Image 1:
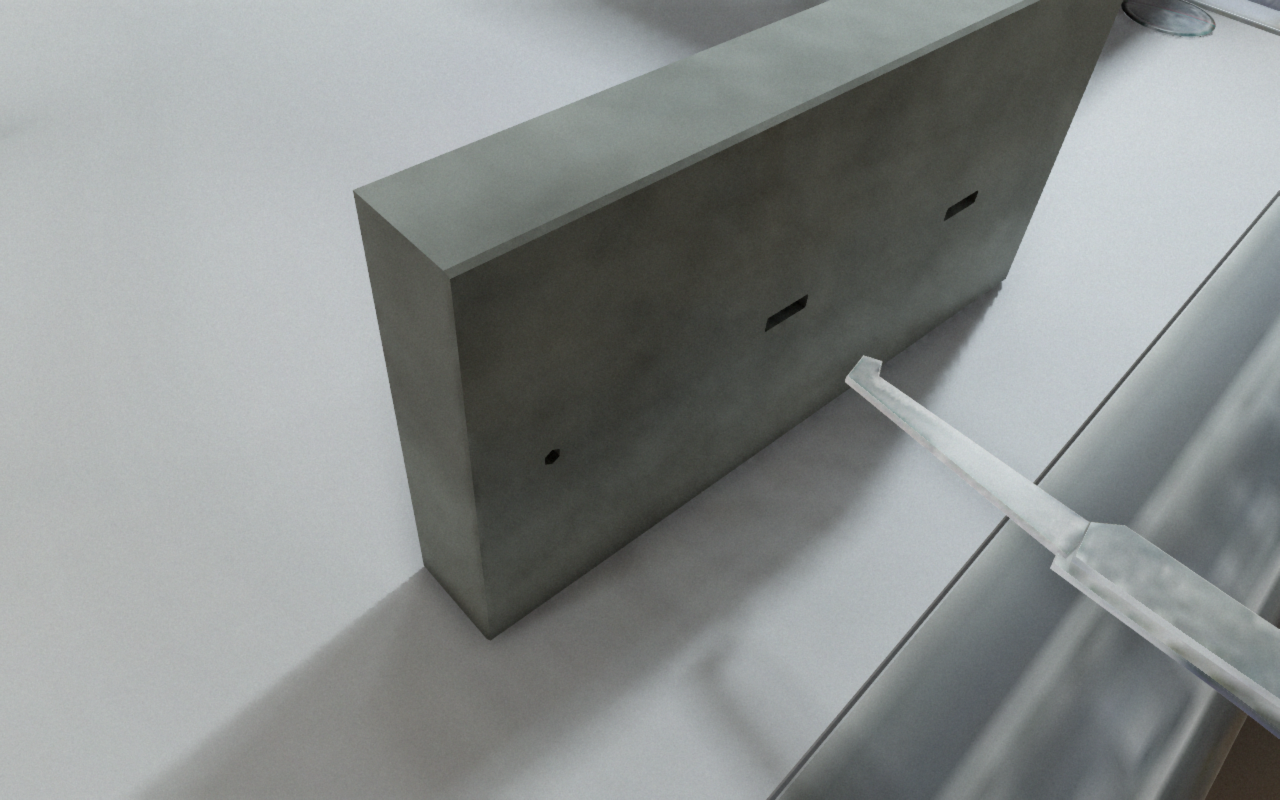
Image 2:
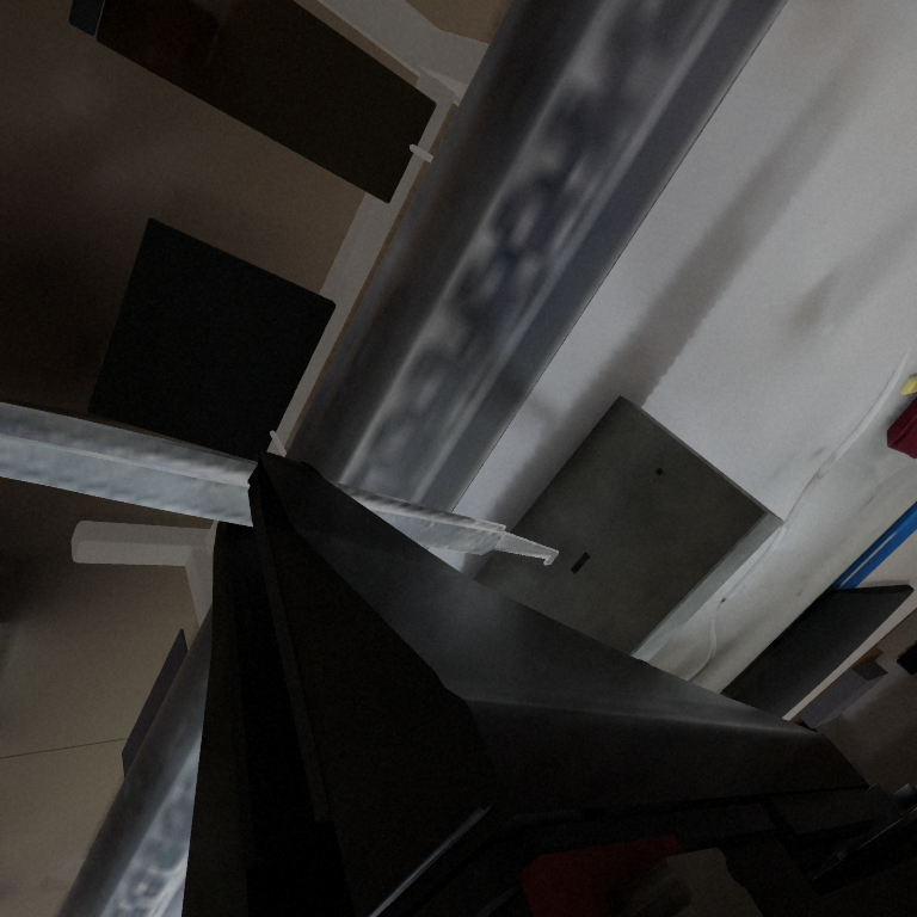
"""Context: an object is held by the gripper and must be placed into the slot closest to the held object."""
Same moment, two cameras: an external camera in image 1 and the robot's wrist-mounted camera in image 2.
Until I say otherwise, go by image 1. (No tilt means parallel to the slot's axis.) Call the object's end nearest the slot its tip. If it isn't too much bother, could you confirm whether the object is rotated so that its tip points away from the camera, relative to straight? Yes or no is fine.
Yes

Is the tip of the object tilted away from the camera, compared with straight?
Yes

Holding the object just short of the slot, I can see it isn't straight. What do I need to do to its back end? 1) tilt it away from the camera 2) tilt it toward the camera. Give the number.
1

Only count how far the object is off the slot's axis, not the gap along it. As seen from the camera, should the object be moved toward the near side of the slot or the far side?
near

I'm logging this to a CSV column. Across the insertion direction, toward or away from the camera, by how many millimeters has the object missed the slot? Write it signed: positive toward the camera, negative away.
-3

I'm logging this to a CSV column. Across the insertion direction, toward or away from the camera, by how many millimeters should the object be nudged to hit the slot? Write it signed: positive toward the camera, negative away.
3
